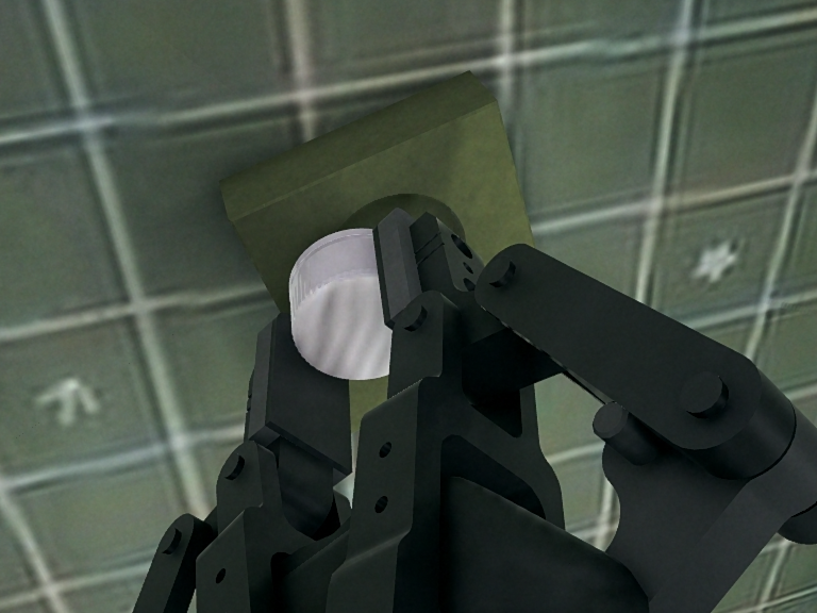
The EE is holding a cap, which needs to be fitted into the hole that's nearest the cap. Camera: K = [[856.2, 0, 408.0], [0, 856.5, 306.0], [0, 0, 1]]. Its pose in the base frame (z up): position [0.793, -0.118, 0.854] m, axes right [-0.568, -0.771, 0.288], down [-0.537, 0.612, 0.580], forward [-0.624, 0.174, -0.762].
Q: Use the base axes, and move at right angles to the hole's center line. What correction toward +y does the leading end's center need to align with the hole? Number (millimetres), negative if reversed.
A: -9.2
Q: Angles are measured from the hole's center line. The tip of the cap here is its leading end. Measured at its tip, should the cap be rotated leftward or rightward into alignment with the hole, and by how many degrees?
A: Leftward, 9°
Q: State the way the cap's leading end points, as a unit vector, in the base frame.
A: [-0.06, -0.14, -0.99]
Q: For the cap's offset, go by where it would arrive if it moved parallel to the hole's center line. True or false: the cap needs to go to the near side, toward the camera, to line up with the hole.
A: False
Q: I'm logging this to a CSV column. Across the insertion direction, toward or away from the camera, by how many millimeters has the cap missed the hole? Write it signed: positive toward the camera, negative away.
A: 4.5
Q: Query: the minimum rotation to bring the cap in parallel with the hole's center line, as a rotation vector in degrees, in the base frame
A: [8, -3, 0]
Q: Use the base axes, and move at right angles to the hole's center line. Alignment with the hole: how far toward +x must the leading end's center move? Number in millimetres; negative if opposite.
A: -7.5
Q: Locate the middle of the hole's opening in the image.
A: [396, 258]
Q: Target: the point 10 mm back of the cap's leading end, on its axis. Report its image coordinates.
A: [362, 312]
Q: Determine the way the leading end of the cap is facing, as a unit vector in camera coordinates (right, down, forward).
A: [-0.14, -0.63, 0.77]
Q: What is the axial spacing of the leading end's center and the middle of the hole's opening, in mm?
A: 8.6
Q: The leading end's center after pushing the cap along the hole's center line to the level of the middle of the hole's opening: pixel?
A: [349, 264]
